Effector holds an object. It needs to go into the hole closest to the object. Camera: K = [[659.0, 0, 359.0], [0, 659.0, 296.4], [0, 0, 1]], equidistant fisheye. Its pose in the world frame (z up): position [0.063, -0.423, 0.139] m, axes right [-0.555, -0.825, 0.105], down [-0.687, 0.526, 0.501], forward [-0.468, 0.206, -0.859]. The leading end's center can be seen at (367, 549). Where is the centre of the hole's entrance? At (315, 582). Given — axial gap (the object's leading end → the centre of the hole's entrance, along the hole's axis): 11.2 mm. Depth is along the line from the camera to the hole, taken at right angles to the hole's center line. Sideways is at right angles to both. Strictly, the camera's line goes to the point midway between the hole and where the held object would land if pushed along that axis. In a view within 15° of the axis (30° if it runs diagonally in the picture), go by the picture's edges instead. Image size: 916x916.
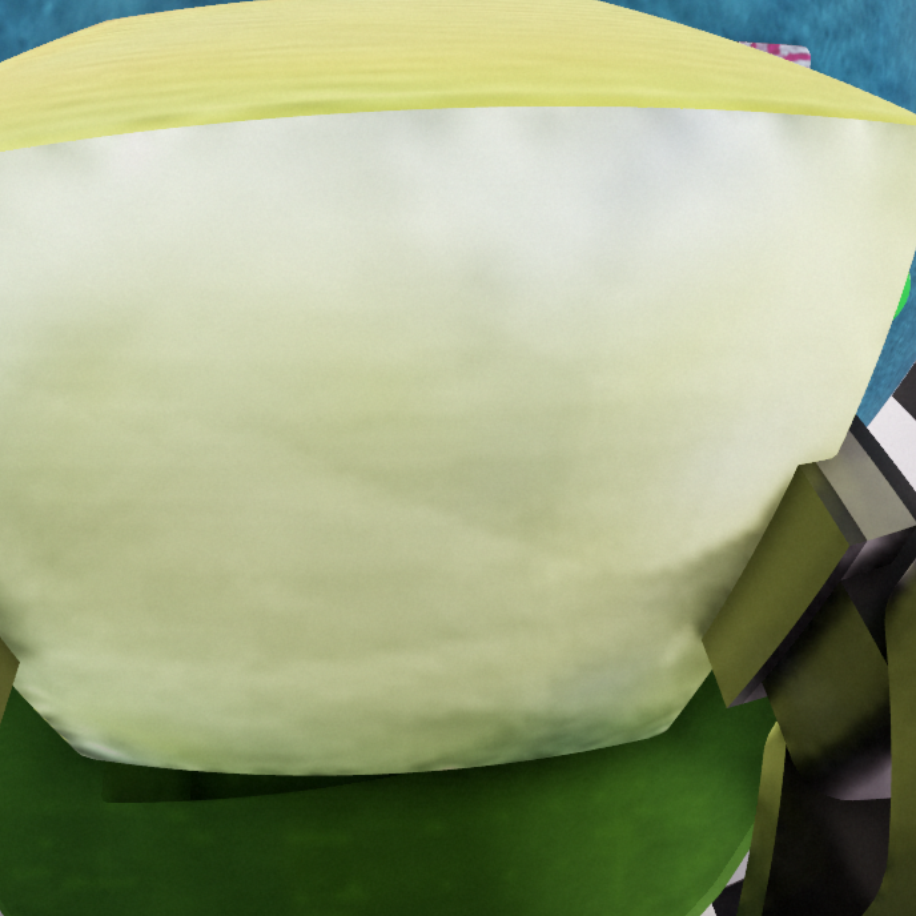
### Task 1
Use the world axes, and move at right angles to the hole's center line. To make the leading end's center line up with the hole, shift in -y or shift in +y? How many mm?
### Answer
+y, 10.6 mm
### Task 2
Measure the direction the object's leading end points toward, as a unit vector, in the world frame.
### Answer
[-0.86, 0.51, 0.01]
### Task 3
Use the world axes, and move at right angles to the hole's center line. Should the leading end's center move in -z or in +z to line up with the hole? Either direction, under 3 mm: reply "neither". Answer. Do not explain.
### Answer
-z
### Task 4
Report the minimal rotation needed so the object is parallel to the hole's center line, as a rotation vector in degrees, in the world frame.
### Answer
[0, 0, 12]
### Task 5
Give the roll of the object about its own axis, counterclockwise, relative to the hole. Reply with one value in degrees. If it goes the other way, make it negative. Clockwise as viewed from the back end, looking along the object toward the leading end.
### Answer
-5
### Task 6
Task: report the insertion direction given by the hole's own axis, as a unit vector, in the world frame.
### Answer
[-0.94, 0.33, 0.00]
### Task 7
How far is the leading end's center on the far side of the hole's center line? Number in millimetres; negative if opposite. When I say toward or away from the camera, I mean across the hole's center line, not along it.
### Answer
-7.2
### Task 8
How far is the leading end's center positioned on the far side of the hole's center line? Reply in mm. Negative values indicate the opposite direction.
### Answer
-7.2
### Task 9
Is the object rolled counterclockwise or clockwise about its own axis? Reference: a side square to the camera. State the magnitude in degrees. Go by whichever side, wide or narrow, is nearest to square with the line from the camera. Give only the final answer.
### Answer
Clockwise, 2 degrees
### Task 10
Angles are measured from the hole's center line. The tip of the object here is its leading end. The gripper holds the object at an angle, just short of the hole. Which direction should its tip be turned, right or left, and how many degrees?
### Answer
Right, 11 degrees
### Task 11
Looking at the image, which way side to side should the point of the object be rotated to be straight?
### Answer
Right
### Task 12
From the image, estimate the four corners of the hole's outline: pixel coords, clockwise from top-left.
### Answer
(146, 477), (475, 392), (600, 721), (101, 802)
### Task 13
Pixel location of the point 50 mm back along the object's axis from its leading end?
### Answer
(343, 228)
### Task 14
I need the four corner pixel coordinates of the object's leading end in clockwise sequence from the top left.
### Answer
(178, 407), (547, 386), (670, 735), (83, 761)
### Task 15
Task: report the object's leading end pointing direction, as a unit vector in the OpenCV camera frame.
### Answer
[0.06, 0.86, 0.50]
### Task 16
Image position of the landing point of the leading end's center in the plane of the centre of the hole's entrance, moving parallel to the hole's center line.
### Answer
(385, 588)
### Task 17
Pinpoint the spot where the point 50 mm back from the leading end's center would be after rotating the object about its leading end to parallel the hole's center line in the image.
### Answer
(245, 249)
